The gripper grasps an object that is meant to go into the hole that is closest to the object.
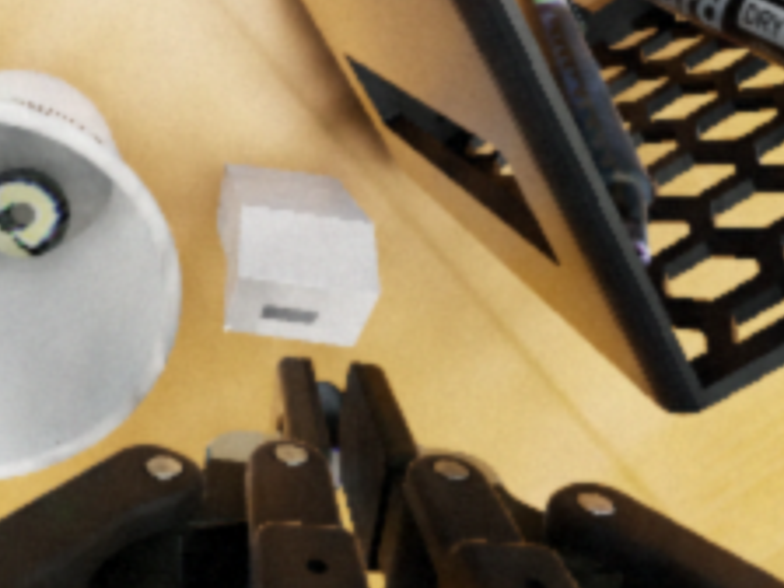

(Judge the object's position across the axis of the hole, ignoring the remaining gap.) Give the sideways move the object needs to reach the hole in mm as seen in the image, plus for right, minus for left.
-6.6 mm

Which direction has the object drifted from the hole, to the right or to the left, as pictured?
It has drifted to the right.

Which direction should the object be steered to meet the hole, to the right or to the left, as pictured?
It should be steered to the left.

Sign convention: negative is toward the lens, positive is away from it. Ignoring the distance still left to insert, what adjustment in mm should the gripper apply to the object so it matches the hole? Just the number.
10.8

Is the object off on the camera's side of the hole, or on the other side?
the camera's side

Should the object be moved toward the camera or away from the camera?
away from the camera
